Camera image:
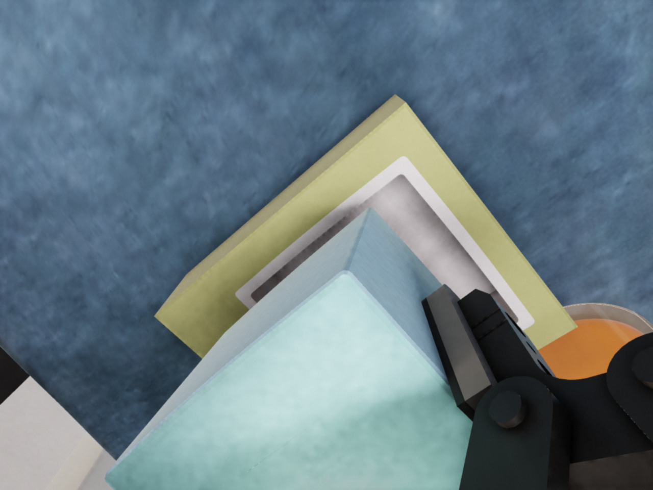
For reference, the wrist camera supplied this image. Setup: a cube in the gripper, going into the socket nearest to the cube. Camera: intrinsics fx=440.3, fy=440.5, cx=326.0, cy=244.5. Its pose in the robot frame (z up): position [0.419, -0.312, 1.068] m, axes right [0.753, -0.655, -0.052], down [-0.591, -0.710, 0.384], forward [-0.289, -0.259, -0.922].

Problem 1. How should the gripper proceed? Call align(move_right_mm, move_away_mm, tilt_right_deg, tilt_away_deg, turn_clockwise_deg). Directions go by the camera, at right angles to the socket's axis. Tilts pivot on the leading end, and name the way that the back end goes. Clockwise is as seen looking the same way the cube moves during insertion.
align(9.1, -5.4, 5, 8, 2)

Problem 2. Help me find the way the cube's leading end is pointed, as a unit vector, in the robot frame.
[-0.01, -0.16, -0.99]

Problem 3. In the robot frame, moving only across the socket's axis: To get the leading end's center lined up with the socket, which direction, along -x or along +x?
+x

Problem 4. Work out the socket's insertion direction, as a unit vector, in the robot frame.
[0.00, 0.00, -1.00]

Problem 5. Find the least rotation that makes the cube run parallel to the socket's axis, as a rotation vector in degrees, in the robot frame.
[9, -1, 0]
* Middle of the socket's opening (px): (383,306)
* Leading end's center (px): (361,347)
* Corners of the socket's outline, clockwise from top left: (246,294), (401,171), (522,319), (369,413)
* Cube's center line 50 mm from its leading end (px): (347,447)
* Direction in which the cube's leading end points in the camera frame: [0.15, -0.26, 0.96]
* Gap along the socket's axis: 17.0 mm
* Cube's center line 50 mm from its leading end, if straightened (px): (366,470)
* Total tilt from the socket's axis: 9°
